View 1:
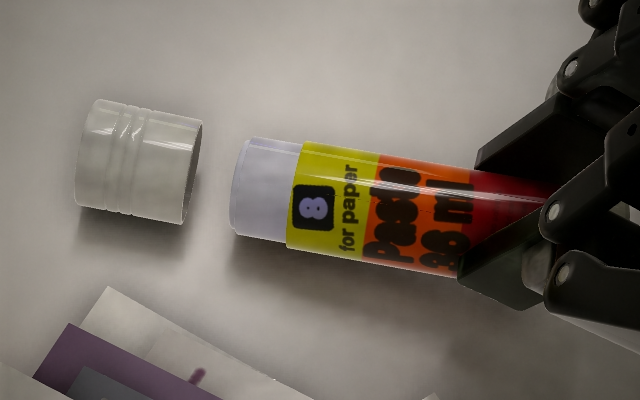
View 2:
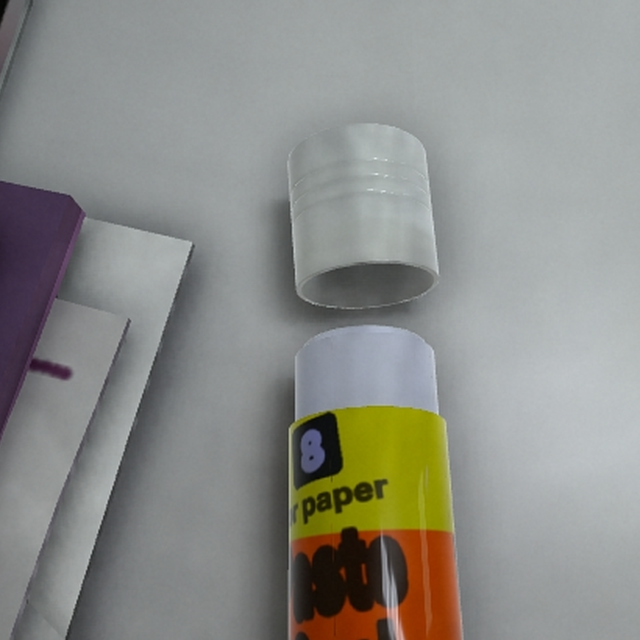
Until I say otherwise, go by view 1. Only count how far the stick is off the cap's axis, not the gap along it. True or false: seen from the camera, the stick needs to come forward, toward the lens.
False
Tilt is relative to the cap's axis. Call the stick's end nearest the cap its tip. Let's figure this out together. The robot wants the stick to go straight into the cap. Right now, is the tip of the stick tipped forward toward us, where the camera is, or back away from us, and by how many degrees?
Back away from us, 7 degrees.
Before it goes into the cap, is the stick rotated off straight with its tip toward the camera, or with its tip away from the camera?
It's rotated with its tip away from the camera.
